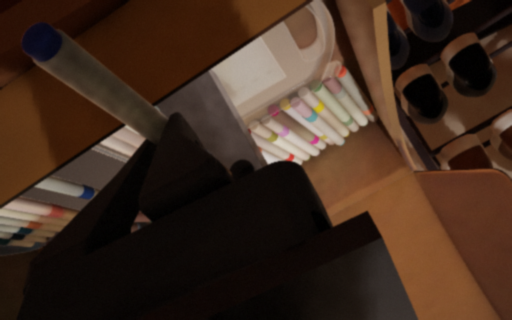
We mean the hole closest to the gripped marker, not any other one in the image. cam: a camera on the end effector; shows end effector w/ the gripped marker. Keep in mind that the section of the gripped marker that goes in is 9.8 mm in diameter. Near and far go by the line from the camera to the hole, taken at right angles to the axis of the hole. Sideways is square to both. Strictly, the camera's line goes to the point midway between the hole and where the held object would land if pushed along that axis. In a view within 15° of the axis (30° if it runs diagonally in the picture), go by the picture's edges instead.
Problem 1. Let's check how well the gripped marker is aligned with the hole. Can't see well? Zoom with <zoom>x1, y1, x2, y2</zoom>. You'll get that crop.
<zoom>180, 150, 280, 250</zoom>
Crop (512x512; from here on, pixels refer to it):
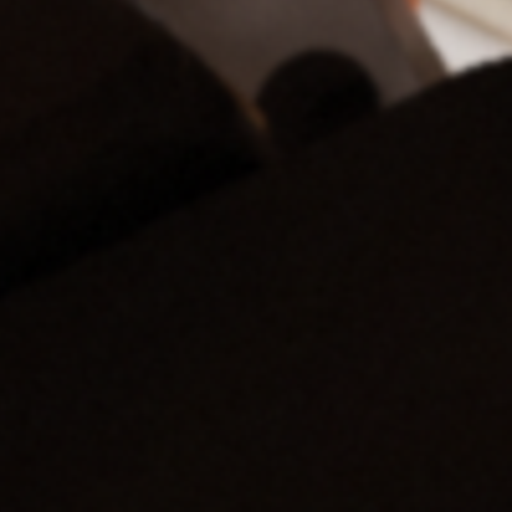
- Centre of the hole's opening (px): (314, 116)
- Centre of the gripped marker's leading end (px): (225, 143)
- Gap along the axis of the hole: 20.1 mm
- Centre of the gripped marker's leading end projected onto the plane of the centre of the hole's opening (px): (305, 184)
